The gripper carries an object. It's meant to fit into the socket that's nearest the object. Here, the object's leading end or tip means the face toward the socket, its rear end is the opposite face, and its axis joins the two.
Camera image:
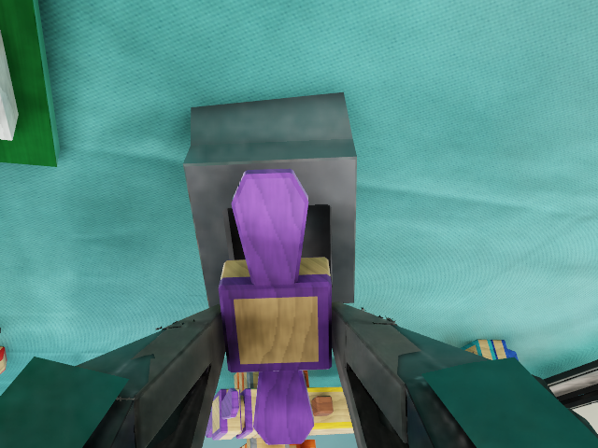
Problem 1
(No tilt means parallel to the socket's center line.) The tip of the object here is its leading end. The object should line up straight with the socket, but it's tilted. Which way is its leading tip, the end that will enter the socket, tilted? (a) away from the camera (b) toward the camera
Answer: a
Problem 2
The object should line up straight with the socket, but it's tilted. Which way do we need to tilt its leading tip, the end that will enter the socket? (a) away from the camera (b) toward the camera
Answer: b
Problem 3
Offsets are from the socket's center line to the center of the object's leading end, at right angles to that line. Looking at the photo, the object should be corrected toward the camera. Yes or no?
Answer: Yes
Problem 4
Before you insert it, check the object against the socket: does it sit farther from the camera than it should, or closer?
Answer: Farther
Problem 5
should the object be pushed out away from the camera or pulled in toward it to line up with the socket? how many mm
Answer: pulled in toward the camera, 6 mm
